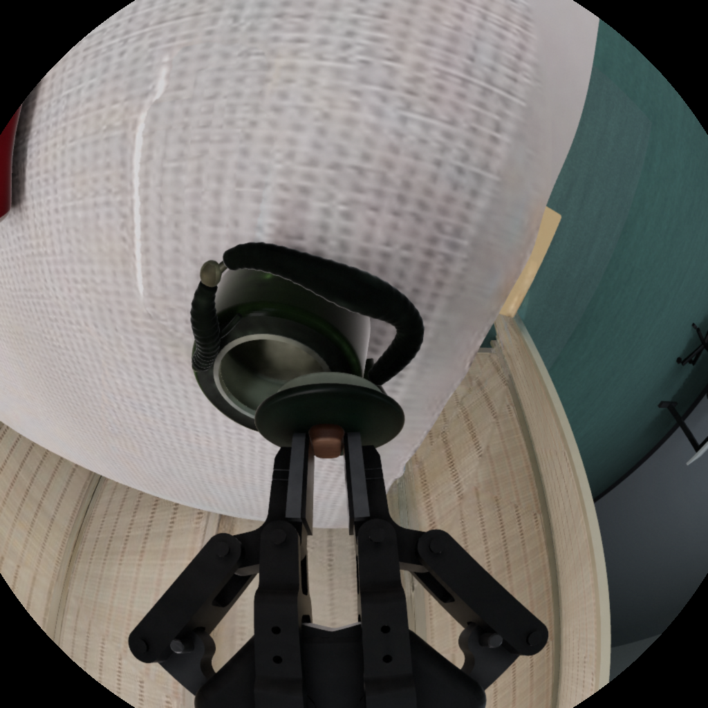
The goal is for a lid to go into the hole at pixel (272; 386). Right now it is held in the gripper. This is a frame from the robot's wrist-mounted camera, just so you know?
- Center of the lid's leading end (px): [329, 403]
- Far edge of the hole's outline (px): [271, 420]
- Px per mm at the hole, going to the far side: 1.5
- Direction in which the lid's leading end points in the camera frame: [-0.05, -0.76, 0.65]
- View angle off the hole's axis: 47°
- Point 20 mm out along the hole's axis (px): [264, 419]
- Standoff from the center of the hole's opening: 11.5 mm
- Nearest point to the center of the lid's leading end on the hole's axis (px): [267, 404]
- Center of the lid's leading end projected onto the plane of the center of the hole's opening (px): [330, 384]

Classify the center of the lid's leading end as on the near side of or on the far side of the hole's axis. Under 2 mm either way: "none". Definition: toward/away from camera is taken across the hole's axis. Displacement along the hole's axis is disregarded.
Near side

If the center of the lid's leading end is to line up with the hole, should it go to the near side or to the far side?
Far side

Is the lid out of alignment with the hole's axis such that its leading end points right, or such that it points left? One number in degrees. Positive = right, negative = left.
-4

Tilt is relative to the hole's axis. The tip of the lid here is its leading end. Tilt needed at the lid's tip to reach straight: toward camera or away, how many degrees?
Away, 11°
